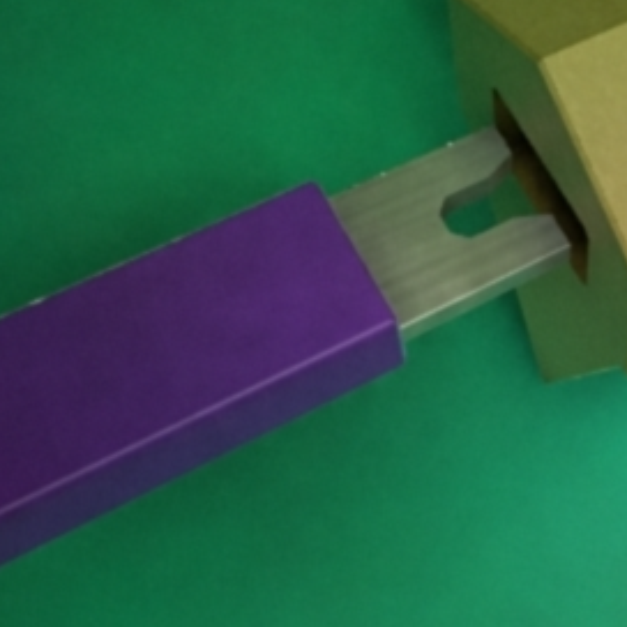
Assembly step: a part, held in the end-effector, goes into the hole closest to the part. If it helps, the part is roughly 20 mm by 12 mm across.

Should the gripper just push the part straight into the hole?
Yes. It's lined up and straight, so guide it straight in.
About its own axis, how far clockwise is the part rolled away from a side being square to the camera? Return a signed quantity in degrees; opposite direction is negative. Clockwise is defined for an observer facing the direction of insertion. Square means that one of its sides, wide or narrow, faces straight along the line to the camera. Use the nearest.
-26
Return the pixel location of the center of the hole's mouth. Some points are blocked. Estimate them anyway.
[540, 188]
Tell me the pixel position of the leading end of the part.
[531, 191]
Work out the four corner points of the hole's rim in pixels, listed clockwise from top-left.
[491, 81], [589, 234], [586, 290], [496, 147]
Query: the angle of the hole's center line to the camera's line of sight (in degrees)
76
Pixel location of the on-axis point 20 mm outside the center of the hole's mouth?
[380, 262]
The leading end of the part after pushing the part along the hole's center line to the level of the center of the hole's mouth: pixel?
[540, 187]
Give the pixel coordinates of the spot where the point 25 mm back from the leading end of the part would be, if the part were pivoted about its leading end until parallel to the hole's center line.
[328, 285]
